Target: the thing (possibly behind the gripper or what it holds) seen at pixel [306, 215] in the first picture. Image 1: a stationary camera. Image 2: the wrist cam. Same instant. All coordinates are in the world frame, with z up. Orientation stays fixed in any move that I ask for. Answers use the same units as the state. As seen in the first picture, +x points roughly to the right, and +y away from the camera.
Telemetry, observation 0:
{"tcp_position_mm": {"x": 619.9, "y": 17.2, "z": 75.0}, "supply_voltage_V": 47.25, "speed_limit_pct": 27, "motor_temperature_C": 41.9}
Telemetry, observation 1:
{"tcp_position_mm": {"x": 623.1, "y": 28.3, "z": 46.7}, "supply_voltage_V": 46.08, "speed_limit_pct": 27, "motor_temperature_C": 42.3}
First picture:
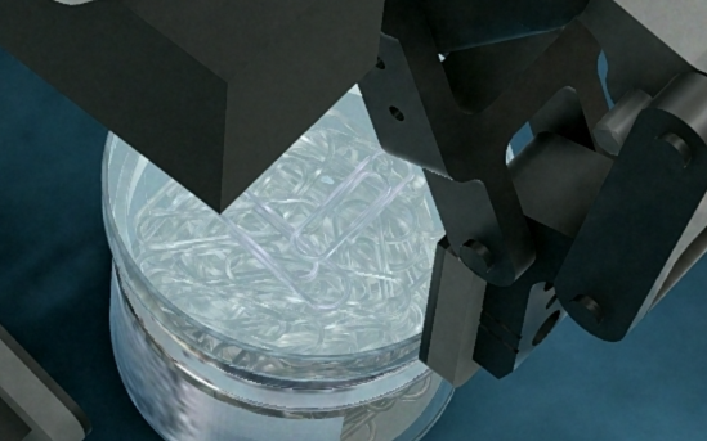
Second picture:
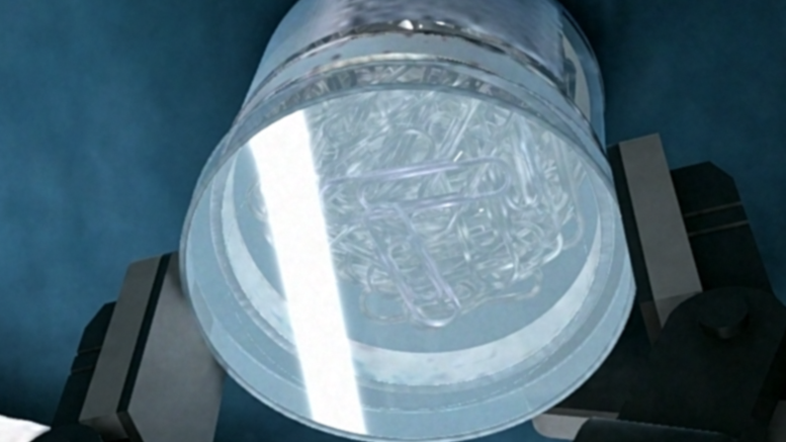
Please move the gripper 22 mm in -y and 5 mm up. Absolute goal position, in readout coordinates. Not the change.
{"x": 623.1, "y": 6.3, "z": 51.7}
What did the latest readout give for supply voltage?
46.08 V
